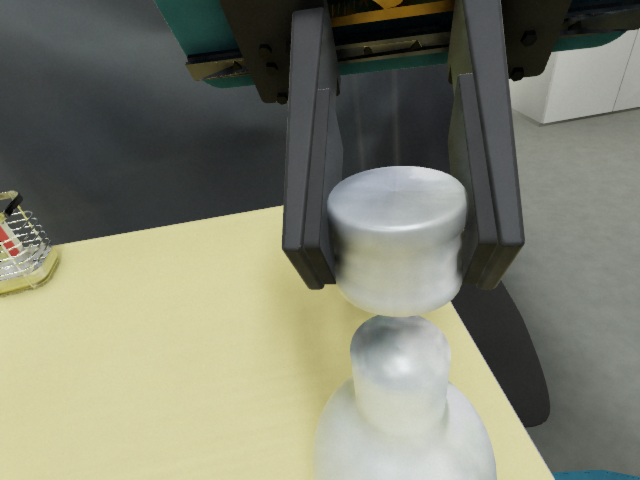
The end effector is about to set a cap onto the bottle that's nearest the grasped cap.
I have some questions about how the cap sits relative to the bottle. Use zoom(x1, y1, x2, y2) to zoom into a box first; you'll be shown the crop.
zoom(190, 120, 520, 450)
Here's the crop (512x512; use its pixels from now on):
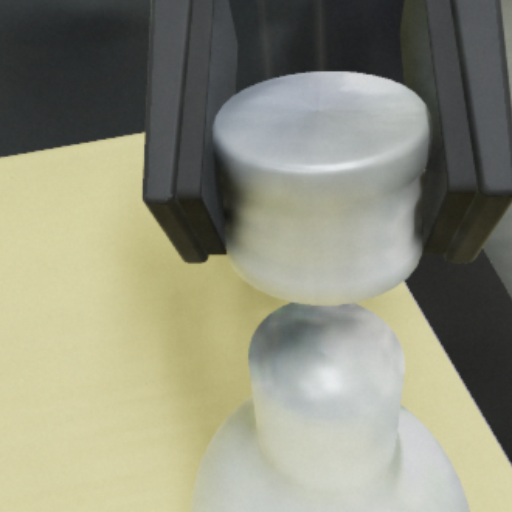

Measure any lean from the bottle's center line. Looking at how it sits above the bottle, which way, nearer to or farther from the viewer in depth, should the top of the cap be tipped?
Toward the viewer

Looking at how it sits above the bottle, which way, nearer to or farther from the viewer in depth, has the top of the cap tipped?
Away from the viewer

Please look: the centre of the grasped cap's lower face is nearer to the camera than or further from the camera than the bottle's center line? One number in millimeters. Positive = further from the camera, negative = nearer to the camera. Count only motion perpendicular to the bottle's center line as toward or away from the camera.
+0.1
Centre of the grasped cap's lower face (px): (320, 243)
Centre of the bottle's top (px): (324, 353)
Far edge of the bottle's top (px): (323, 297)
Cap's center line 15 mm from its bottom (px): (318, 158)
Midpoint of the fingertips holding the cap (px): (320, 228)
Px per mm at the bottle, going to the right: 5.8
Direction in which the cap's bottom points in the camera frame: [0.13, 0.84, 0.53]
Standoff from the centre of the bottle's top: 26.0 mm
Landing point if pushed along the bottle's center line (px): (322, 353)
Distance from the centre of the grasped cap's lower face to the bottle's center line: 0.4 mm
